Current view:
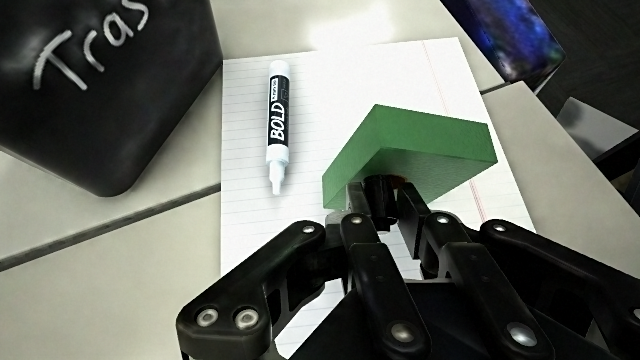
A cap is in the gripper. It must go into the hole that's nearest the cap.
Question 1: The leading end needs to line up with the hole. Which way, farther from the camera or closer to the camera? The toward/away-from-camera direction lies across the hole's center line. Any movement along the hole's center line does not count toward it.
Farther
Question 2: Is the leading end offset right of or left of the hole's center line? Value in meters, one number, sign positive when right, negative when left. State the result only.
-0.004
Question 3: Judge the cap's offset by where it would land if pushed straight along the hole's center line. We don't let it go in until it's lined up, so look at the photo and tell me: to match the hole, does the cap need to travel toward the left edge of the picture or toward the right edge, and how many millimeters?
Toward the right edge, 4 mm
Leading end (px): [376, 179]
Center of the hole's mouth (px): [384, 183]
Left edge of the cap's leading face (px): [362, 181]
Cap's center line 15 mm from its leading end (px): [379, 207]
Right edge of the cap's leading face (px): [391, 178]
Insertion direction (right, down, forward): [-0.03, -0.91, 0.41]
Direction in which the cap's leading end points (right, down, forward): [-0.01, -0.92, 0.40]
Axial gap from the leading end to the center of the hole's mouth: 0.002 m
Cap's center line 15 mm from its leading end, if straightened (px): [379, 207]
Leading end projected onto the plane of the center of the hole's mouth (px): [376, 176]
